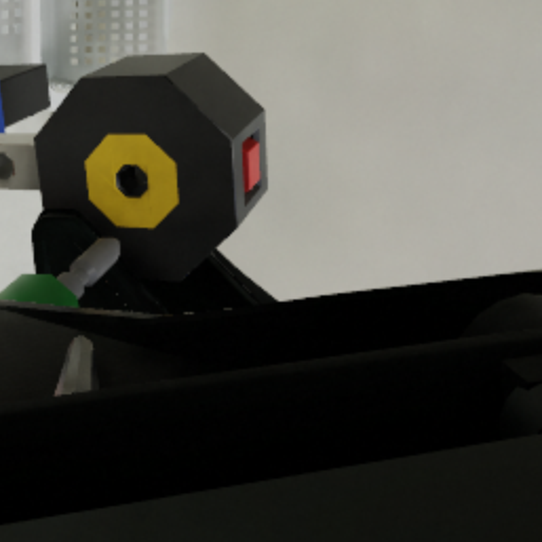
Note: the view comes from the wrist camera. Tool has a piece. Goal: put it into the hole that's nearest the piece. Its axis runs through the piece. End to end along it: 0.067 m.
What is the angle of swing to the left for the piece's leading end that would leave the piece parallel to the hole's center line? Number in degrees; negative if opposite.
0
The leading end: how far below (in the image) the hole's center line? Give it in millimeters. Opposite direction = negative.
11
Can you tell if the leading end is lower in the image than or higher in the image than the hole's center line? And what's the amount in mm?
Lower, 11 mm
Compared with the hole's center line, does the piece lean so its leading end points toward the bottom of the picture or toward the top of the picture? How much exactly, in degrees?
0°
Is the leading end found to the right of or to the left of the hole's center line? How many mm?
Right, 1 mm
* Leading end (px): (113, 243)
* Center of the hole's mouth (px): (131, 181)
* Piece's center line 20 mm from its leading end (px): (75, 280)
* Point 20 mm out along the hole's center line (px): (94, 211)
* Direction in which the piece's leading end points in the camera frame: [0.43, -0.35, 0.83]
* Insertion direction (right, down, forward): [0.44, -0.34, 0.83]
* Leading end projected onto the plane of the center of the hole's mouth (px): (132, 226)
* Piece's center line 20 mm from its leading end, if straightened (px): (74, 280)
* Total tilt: 1°
